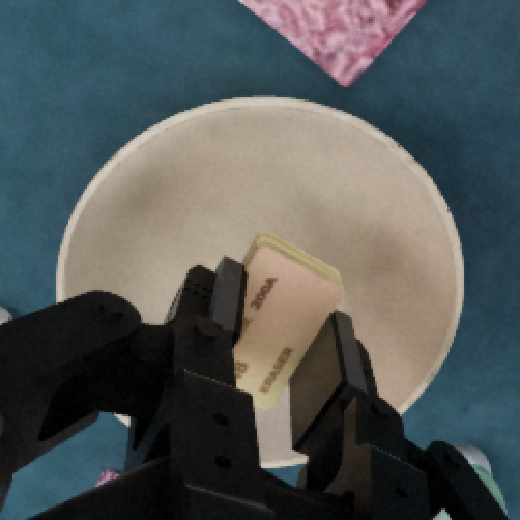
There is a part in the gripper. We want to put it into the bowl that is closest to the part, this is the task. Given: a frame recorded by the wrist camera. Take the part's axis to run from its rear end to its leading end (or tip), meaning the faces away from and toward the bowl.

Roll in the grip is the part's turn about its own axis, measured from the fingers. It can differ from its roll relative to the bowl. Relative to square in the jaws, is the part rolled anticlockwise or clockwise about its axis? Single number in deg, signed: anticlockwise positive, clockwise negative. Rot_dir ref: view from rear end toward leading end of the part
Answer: 0
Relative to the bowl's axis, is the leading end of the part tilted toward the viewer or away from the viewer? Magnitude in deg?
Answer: away, 2°
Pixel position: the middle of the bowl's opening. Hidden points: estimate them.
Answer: x=262, y=308
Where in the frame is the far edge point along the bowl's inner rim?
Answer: x=278, y=462
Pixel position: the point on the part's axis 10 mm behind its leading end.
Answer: x=265, y=329
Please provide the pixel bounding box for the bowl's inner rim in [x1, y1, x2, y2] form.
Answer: [64, 107, 456, 463]
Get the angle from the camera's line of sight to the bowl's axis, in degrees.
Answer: 26°
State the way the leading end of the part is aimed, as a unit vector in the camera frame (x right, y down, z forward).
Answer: [0.01, -0.49, 0.87]
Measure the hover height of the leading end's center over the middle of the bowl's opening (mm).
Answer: 2.4 mm
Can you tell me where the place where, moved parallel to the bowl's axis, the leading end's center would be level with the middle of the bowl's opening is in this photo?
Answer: x=264, y=309
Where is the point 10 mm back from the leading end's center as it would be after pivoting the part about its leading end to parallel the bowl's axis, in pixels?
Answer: x=266, y=330
